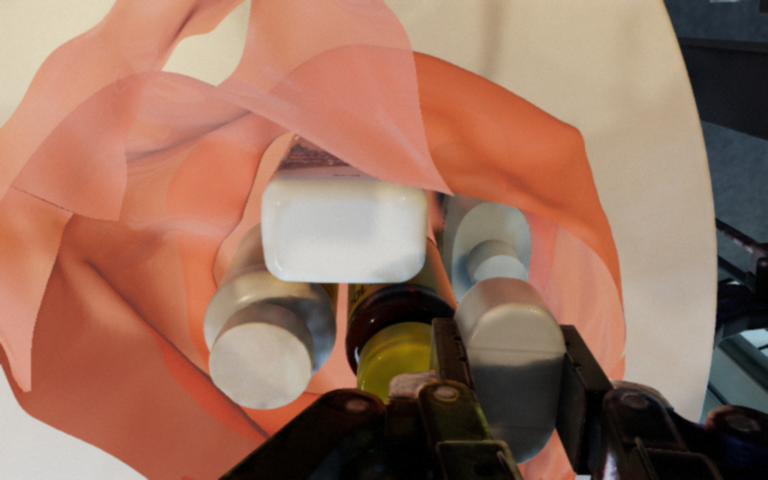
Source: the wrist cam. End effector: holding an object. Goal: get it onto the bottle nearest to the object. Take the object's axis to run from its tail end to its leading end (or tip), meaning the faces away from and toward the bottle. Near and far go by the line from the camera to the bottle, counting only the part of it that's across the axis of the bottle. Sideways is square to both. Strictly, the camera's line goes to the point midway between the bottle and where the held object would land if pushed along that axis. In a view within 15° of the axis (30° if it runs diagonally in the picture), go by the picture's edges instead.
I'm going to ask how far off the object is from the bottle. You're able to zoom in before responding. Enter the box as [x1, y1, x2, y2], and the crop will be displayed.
[350, 210, 620, 480]
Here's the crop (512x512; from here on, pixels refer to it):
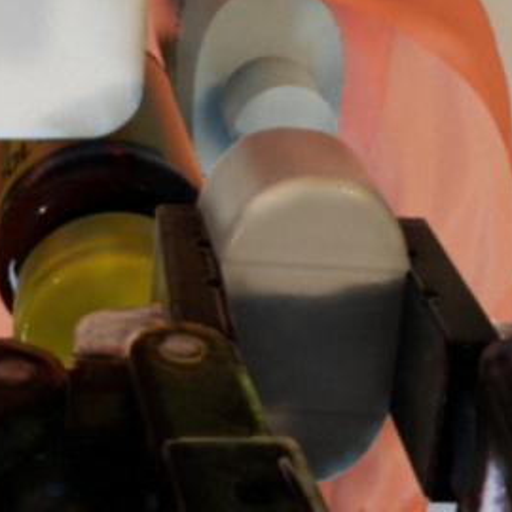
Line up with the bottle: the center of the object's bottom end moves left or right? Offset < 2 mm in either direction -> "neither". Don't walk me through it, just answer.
right
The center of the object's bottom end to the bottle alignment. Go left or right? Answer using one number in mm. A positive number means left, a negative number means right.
-9.7
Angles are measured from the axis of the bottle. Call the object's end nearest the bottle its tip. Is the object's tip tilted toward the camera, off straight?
No.
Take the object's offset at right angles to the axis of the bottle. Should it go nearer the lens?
Yes
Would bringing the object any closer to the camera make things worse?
No
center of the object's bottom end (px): (279, 270)
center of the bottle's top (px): (284, 133)
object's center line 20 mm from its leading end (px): (304, 338)
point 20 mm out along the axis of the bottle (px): (311, 187)
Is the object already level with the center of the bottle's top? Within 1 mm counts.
no
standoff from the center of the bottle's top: 34.3 mm
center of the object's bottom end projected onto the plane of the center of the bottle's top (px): (238, 165)
